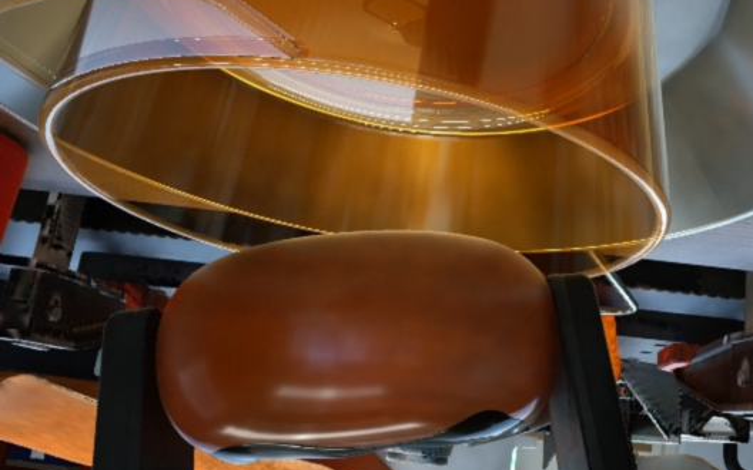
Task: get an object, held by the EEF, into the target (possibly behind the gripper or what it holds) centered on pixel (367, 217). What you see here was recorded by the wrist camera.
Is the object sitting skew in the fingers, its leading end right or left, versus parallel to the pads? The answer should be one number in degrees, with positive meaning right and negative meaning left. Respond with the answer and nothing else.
2
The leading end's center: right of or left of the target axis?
right
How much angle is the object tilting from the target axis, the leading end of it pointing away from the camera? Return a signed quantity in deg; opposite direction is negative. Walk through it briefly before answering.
If it were straight, the object would be seen about 76° from end-on
It's seen about 77° from end-on
Its back end leans 77 - 76 = 1° away from the camera, so its leading end points toward the camera
Answer: -1
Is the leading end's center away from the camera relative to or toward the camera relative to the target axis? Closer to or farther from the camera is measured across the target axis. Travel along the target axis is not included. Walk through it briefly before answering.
Leading end at [368, 262], target at [367, 217]
Gap along the axis ≈ 4.5 mm
Pushed straight in, it lands at [372, 235]
Its miss has a component of 16.9 px away from the camera
Scale that way ≈ 1.85 px/mm
Offset = 16.9 / 1.85 = 9.1 mm
Answer: away
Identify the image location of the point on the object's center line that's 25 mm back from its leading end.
[375, 423]
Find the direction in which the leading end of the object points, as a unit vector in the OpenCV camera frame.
[-0.06, -0.98, 0.21]
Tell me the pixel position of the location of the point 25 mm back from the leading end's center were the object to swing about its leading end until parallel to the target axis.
[345, 422]
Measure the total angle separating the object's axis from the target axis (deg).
10°
